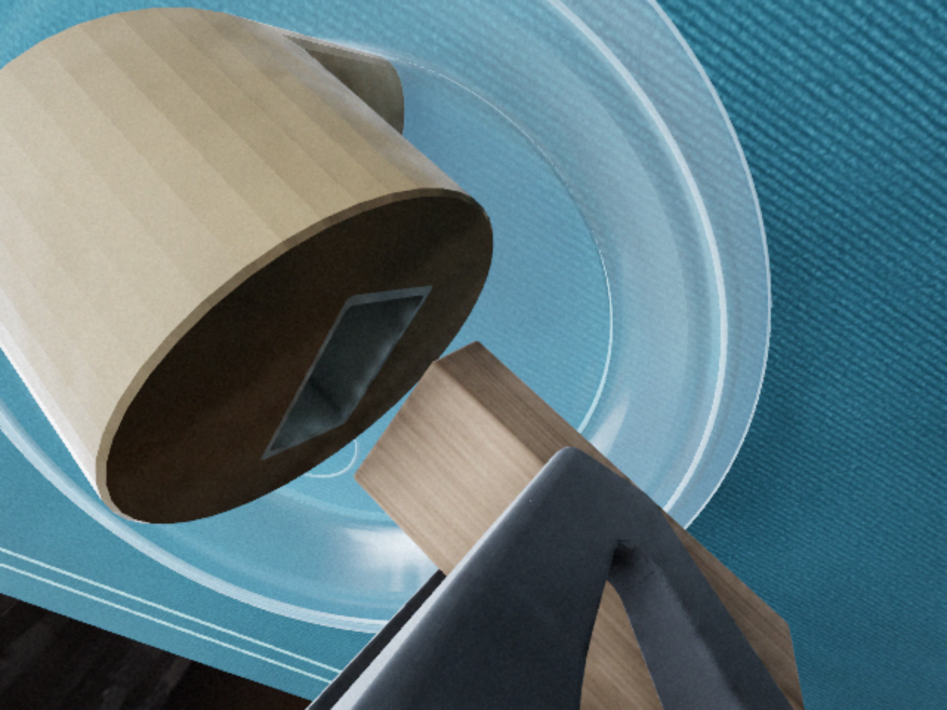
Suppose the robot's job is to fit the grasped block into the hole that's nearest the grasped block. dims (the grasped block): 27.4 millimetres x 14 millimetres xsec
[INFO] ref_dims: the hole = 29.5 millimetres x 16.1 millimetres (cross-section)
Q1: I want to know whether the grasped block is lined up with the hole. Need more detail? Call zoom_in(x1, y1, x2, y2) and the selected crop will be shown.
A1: zoom_in(150, 180, 680, 710)
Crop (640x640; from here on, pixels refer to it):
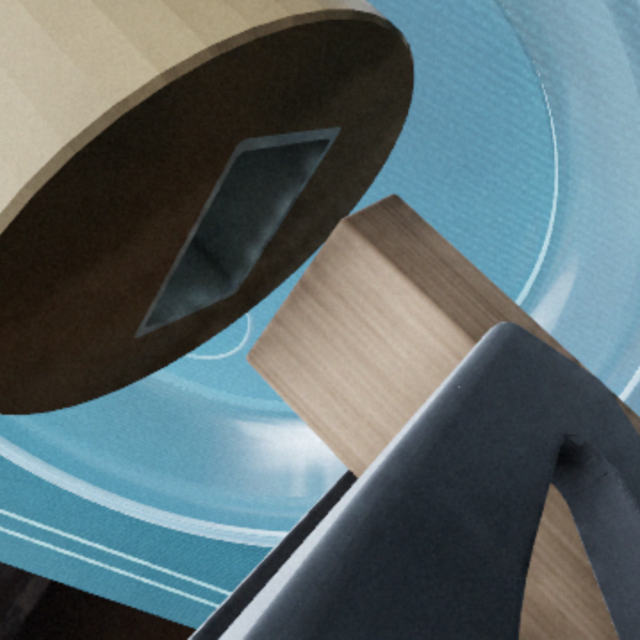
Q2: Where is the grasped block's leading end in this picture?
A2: (317, 275)
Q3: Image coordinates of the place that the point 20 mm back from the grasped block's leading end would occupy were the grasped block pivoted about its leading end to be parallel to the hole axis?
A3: (423, 389)
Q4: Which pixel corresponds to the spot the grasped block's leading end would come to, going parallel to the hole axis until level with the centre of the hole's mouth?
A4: (273, 226)
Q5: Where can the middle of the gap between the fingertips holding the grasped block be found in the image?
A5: (469, 423)
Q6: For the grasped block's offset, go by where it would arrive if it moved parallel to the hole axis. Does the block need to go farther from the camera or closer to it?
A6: Closer to the camera, by 6.5 mm.
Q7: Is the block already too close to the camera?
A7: No
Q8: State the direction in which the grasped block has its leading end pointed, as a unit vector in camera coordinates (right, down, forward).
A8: [-0.72, -0.67, 0.18]
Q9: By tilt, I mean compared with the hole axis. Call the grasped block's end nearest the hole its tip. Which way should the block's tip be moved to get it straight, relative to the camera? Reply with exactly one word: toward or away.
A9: away
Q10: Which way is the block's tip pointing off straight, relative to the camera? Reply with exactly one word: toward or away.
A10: toward
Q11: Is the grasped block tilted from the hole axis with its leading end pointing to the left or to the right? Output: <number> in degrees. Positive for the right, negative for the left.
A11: -3
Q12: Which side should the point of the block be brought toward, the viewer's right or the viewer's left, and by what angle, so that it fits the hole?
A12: The viewer's right, 3°
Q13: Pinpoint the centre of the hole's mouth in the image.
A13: (237, 233)
